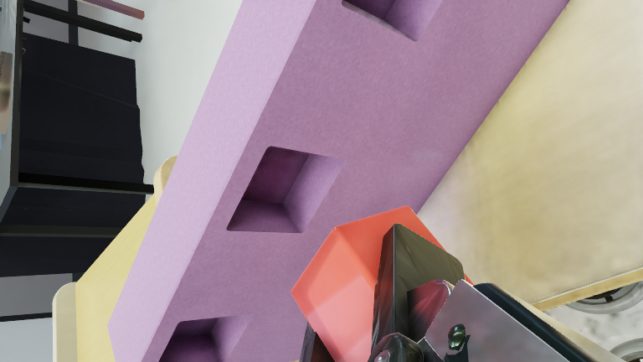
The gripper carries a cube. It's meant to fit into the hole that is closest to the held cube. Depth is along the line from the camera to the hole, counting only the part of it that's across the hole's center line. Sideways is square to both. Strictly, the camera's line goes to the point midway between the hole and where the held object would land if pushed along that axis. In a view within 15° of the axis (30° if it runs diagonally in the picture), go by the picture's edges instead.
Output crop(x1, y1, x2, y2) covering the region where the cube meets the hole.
crop(160, 92, 430, 362)
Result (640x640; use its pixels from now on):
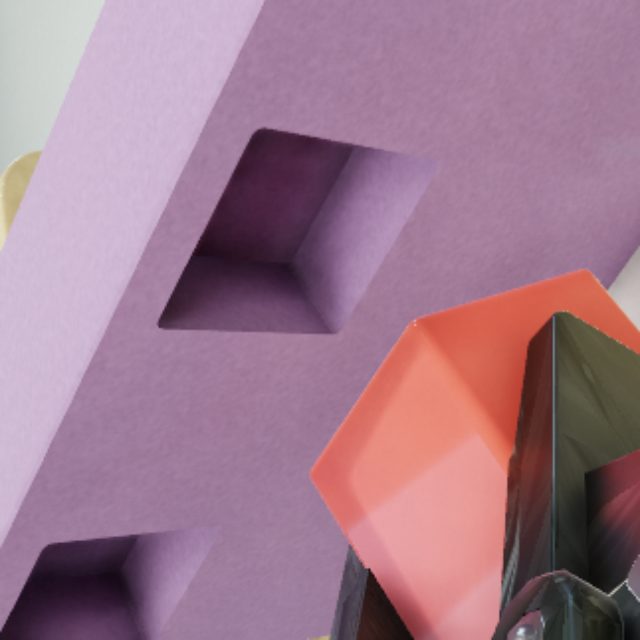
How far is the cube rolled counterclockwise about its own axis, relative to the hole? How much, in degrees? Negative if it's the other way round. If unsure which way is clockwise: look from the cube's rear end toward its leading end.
11
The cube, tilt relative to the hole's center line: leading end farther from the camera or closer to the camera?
closer
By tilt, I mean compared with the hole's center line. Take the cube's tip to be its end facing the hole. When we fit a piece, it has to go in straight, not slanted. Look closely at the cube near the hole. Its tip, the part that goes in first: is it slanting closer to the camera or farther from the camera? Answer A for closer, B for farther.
A
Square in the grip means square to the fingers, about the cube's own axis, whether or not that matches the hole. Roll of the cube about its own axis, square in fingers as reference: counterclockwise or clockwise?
counterclockwise
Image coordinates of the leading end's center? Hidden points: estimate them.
(446, 368)
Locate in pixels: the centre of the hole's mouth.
(302, 242)
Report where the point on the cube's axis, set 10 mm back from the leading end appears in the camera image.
(495, 437)
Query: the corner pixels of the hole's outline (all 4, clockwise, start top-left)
(256, 126), (442, 160), (338, 334), (154, 328)
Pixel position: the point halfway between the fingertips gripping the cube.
(524, 467)
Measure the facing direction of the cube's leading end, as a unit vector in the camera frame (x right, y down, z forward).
[-0.54, -0.72, 0.45]
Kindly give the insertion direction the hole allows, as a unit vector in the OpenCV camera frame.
[-0.48, -0.60, 0.63]
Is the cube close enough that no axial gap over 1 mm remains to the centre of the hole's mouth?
no
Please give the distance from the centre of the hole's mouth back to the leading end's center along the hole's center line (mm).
28.5 mm
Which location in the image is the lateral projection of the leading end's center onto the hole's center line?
(409, 395)
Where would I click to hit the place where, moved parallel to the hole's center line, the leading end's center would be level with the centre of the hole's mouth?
(335, 219)
